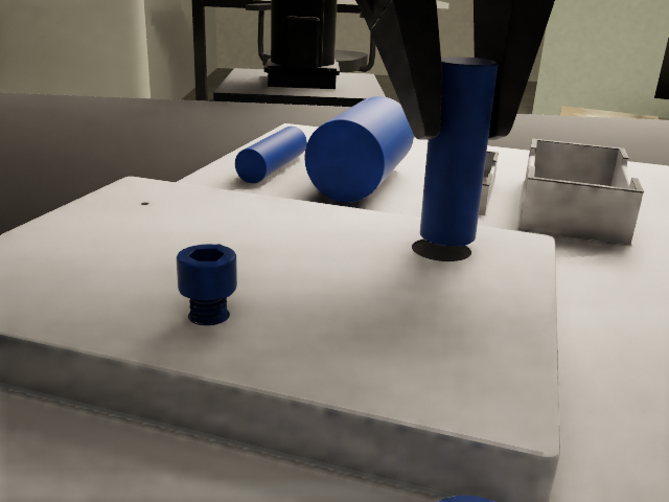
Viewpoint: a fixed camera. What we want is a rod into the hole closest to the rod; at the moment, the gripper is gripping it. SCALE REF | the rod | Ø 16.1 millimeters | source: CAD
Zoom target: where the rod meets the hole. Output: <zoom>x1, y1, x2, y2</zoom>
<zoom>300, 0, 640, 340</zoom>
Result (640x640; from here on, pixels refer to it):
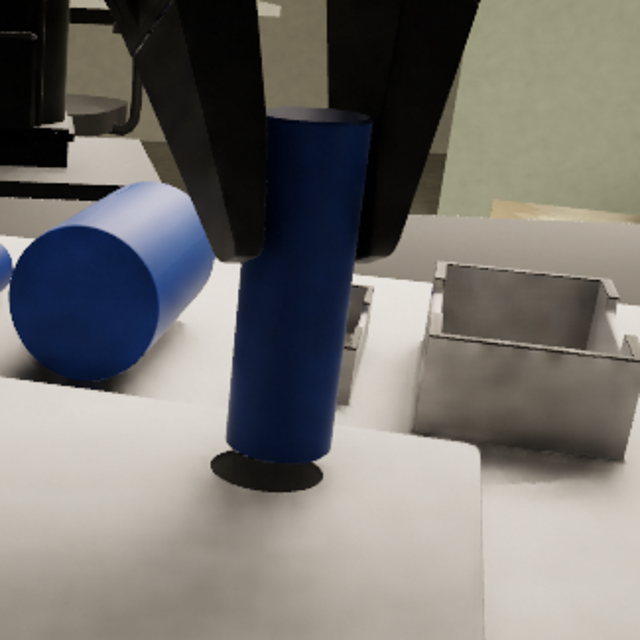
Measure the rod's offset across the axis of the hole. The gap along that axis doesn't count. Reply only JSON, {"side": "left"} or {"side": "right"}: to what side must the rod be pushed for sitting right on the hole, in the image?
{"side": "left"}
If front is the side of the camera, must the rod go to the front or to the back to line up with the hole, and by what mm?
To the front, 3 mm.
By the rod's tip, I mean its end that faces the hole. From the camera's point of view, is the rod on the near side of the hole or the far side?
The far side.
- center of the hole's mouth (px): (266, 468)
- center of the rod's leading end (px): (277, 445)
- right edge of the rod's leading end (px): (330, 450)
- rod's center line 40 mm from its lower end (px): (305, 181)
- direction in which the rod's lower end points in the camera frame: [-0.03, 0.92, 0.40]
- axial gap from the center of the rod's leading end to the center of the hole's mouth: 3 mm
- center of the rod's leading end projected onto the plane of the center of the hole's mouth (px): (275, 461)
